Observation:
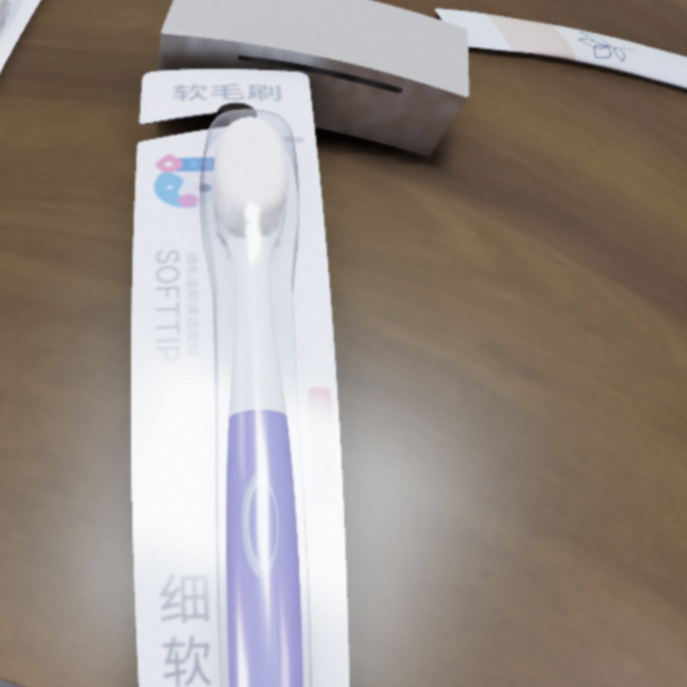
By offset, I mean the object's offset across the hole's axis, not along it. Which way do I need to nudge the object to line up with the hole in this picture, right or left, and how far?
Right, 23 mm
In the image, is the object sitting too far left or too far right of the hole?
Left
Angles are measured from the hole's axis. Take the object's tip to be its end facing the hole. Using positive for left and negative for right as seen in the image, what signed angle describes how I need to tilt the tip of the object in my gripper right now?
-9°
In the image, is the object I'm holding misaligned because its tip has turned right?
No
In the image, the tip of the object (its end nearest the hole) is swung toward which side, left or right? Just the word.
left
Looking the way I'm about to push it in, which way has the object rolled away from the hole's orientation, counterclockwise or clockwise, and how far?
Counterclockwise, 4°.
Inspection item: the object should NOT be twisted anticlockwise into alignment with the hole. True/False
True
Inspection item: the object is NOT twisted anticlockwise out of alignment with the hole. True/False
False
